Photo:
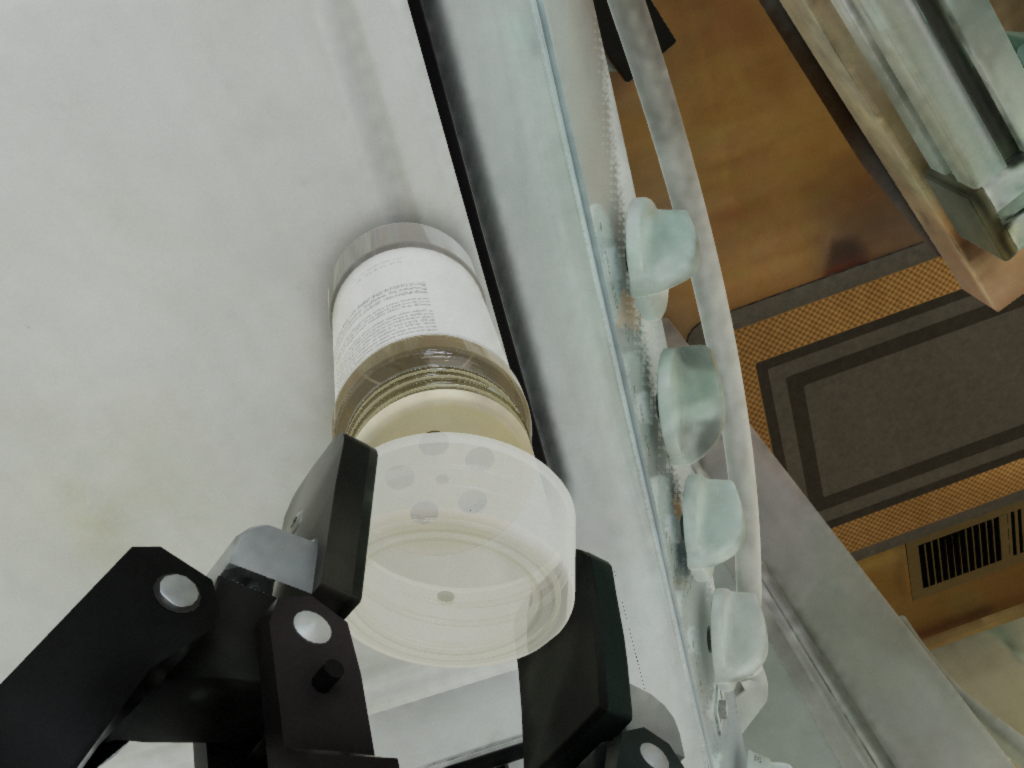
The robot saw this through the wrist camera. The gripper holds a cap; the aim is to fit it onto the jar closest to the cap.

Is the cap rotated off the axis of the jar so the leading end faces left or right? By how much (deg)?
Right, 14°

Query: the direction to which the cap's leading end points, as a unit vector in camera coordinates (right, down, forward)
[0.05, -0.67, 0.74]

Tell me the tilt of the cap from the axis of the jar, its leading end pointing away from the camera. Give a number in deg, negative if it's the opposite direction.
-14

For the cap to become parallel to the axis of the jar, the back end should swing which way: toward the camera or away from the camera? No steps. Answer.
Toward

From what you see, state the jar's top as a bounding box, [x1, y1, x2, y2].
[345, 395, 536, 558]

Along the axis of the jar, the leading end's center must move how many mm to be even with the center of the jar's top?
25.7 mm

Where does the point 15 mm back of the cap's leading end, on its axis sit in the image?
(447, 584)

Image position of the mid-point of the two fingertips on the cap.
(449, 529)

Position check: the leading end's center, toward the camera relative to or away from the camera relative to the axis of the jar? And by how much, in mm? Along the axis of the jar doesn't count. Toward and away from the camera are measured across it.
Toward, 7.7 mm

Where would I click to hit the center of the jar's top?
(442, 480)

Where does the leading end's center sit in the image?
(454, 517)

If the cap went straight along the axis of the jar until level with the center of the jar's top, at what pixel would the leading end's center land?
(440, 447)

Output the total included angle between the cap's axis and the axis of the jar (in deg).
20°
